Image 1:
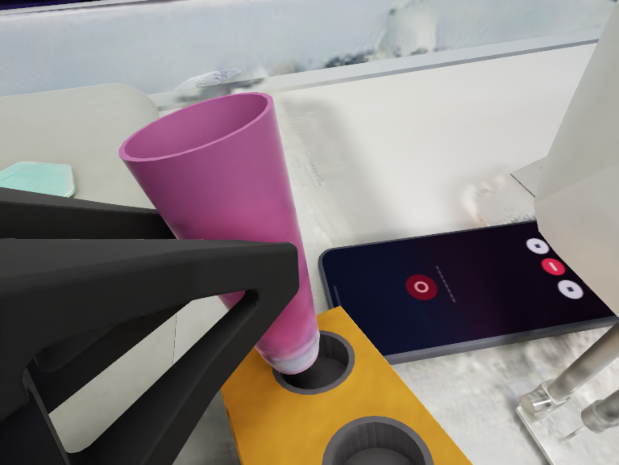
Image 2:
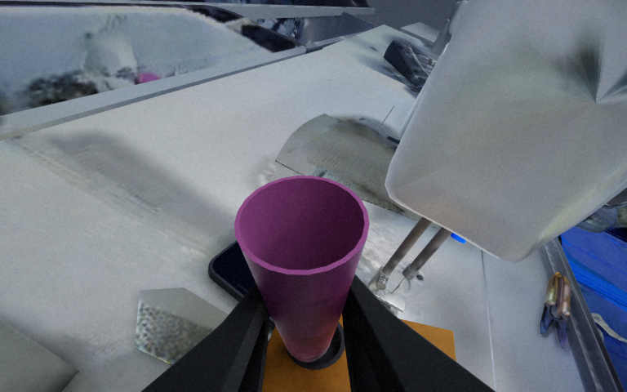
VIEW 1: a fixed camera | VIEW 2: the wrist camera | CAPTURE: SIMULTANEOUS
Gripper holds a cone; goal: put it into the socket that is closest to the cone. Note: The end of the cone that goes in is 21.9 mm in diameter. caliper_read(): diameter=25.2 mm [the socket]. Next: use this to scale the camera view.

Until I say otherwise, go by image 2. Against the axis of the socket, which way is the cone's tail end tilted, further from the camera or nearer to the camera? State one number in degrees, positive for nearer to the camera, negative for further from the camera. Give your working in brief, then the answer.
If it were straight, the cone would be seen about 30° from end-on
It's seen about 21° from end-on
Its tail end leans 30 - 21 = 9° nearer to the camera, so its leading end points further from the camera
Answer: +9

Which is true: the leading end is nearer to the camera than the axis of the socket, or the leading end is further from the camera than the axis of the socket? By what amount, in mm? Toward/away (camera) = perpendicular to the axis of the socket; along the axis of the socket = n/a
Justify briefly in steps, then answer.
Image 2: leading end at [307, 342], socket at [315, 338]
Image 1: leading end at [295, 353], socket at [313, 359]
Let g be the gap along the axis, d the offset away from image 2's camera, and s the offset to the right in image 2
s ≈ -3.7 mm
In image 2 it looks -1.6 mm out along the axis: 0.51 g + 0.86 d + 0.02 s = -1.6
In image 1 it looks -5.7 mm across the axis (right is positive): 0.82 d + 0.58 s = -5.7
Solving: g = 4.3 mm, d = -4.3 mm
Answer: nearer, 4.3 mm

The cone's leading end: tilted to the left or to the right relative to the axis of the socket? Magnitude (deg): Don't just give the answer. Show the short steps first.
Leading end at [307, 342]
50 mm back along its center line: [305, 285]
If it were straight, that would be at [302, 267]
The difference has a component of 2.9 px to the right
At about 2.76 px/mm, that's 2.9 / 2.76 = 1.1 mm
Its tail end leans asin(1.1 / 50) = 1° that way, so its leading end points to the left
Answer: left, 1 degree

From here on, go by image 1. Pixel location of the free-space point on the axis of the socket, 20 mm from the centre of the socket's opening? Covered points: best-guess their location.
[304, 315]

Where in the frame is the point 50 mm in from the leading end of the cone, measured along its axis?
[247, 241]

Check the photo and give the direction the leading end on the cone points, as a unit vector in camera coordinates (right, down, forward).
[0.24, 0.79, 0.56]

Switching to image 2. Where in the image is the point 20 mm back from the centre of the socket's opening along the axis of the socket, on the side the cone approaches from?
[314, 313]

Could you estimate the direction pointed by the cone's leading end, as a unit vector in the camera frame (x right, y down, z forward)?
[0.00, 0.74, 0.68]

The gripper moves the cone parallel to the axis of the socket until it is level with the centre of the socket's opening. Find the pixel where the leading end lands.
[308, 347]

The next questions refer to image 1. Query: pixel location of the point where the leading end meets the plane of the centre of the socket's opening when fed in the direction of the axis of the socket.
[297, 362]

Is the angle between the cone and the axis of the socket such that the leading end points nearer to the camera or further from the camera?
further

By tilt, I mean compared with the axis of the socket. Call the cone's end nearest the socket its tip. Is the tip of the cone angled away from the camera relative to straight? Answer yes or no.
yes
